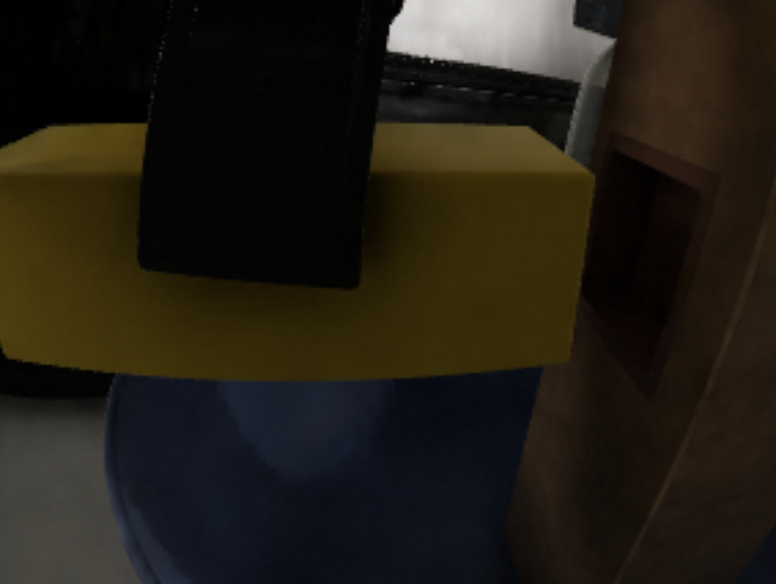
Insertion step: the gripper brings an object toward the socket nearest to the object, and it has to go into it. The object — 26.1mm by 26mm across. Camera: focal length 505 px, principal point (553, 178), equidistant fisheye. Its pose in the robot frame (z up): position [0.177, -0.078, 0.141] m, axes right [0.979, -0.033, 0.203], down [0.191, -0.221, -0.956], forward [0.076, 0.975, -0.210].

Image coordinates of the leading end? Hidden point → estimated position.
(548, 235)

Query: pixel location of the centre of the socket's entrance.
(630, 252)

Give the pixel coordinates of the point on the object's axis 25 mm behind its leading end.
(367, 239)

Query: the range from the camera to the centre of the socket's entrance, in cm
8.0 cm

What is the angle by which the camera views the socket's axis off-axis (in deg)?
60

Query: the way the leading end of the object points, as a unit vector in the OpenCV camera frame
[0.94, 0.00, 0.35]

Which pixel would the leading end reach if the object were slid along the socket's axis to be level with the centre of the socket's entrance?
(638, 242)

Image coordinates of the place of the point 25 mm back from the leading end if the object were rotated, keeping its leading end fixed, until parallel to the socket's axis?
(368, 216)

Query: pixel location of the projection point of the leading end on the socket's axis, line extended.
(541, 246)

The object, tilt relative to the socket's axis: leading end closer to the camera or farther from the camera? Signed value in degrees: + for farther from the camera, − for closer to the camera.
-1

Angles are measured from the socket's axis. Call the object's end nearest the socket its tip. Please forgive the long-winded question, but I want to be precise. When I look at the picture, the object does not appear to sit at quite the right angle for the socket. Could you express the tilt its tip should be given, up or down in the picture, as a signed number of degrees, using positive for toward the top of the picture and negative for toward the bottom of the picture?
-7°

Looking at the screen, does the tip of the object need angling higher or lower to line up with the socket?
Lower

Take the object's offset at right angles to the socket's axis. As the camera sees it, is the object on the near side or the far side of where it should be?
the near side

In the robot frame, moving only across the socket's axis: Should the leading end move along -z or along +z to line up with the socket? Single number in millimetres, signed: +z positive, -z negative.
-2.4

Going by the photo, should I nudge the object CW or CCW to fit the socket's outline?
Nudge it 3° CCW.

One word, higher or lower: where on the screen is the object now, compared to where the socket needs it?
higher

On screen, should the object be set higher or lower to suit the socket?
lower

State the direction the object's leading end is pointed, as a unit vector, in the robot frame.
[0.94, 0.31, 0.12]

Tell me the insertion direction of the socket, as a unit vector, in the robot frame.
[0.96, 0.28, 0.00]

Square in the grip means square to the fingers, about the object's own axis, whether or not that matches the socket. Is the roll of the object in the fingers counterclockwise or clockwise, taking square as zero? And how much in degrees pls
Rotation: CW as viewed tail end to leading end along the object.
18° clockwise

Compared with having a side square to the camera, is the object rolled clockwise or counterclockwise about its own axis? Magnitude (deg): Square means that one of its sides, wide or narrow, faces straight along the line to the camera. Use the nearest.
24° clockwise

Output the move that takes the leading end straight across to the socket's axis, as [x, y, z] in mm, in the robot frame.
[-0.4, 1.5, -2.4]
